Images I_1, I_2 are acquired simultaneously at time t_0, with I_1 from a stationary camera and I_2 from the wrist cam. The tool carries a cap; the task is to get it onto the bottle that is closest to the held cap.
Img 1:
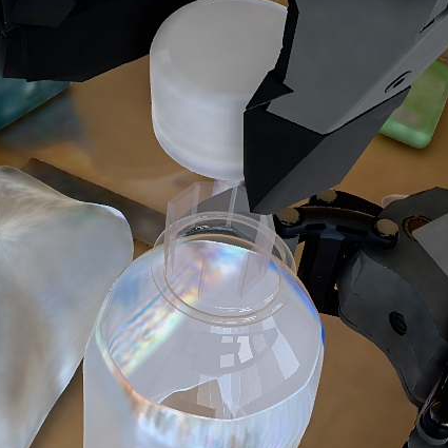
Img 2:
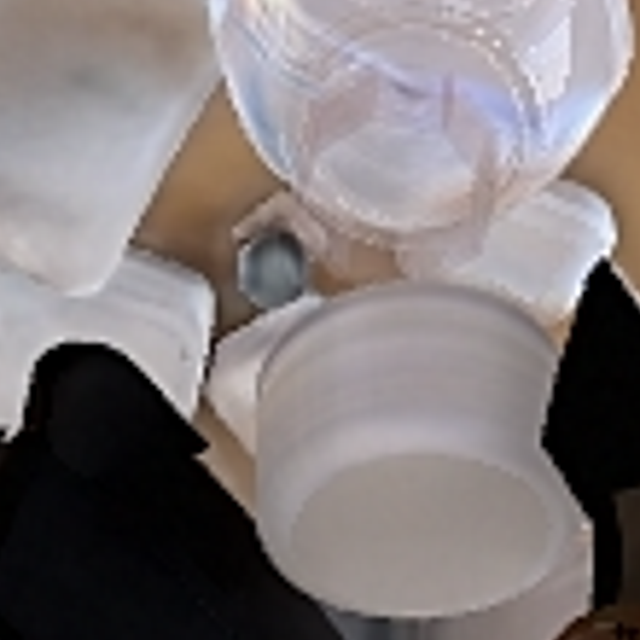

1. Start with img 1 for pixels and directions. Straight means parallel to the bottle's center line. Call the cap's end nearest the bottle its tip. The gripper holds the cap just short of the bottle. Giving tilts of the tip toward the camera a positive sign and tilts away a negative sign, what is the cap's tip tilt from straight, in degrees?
-8°
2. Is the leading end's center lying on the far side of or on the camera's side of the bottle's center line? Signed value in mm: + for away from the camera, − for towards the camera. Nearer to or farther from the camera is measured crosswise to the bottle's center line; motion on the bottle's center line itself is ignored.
-4.4
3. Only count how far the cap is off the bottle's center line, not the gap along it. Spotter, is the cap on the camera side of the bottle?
Yes
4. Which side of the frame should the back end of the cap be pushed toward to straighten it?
Right
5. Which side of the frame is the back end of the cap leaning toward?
Left
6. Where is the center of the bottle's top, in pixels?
(221, 218)
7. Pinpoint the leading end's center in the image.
(234, 119)
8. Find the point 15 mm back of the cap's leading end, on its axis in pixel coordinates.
(236, 56)
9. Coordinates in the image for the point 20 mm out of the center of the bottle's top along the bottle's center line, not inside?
(233, 148)
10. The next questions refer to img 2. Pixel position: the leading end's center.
(411, 392)
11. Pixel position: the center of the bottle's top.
(391, 205)
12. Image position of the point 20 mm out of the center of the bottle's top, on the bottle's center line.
(379, 307)
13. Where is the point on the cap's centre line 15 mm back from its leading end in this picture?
(419, 516)
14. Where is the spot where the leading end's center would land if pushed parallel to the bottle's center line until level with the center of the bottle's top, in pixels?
(424, 224)
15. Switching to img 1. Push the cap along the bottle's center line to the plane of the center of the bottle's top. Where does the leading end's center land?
(215, 232)
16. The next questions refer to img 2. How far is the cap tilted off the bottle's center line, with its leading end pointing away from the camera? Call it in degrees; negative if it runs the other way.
-8
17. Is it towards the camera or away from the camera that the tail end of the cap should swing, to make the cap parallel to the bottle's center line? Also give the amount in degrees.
Towards, 8 deg
